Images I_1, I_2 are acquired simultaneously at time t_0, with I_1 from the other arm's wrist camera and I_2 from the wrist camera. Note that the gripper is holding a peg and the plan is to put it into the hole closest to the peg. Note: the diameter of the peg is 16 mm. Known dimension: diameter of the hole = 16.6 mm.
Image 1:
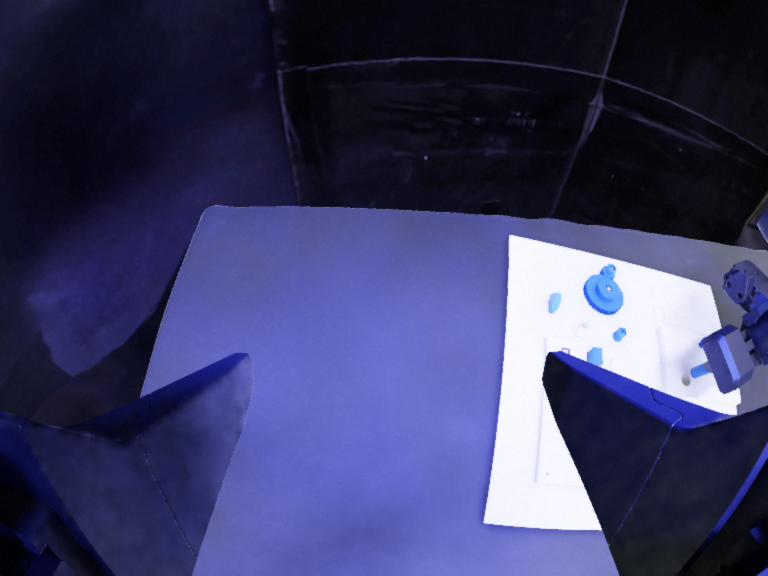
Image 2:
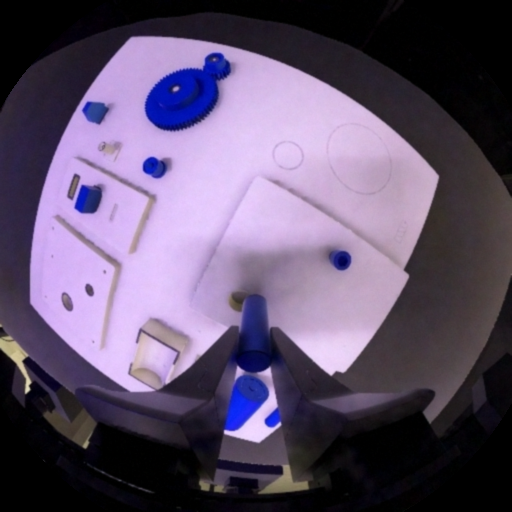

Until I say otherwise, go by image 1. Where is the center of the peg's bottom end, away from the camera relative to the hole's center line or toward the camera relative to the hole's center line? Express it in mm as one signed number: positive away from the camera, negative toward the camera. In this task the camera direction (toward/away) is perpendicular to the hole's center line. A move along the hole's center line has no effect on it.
10.5
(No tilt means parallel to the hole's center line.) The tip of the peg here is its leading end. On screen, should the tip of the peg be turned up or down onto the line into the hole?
down
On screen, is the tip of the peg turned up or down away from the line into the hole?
up
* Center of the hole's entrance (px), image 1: (685, 380)
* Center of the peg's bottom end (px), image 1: (694, 372)
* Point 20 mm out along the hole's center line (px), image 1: (695, 374)
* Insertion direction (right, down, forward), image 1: [-0.02, 0.56, 0.83]
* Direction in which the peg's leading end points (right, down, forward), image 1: [-0.05, 0.42, 0.91]
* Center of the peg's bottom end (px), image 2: (255, 304)
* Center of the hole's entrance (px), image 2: (240, 300)
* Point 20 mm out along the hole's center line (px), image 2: (238, 313)
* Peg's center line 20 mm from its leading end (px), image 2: (254, 323)
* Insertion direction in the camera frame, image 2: [-0.01, -0.17, 0.99]
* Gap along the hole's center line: 10.5 mm
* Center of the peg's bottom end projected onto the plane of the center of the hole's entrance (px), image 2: (255, 298)
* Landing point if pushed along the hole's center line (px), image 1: (689, 376)
